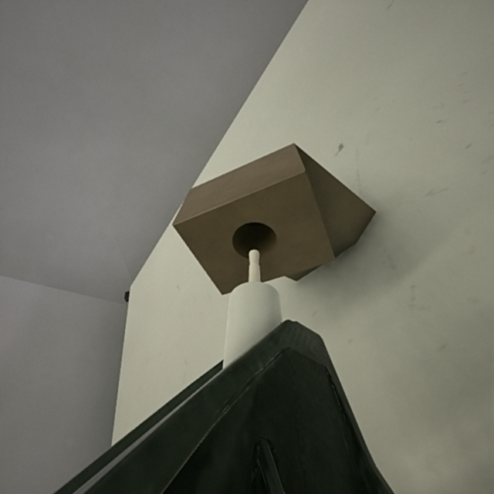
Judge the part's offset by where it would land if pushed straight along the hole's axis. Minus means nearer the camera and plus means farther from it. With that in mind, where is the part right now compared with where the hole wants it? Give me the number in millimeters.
-5.0 mm
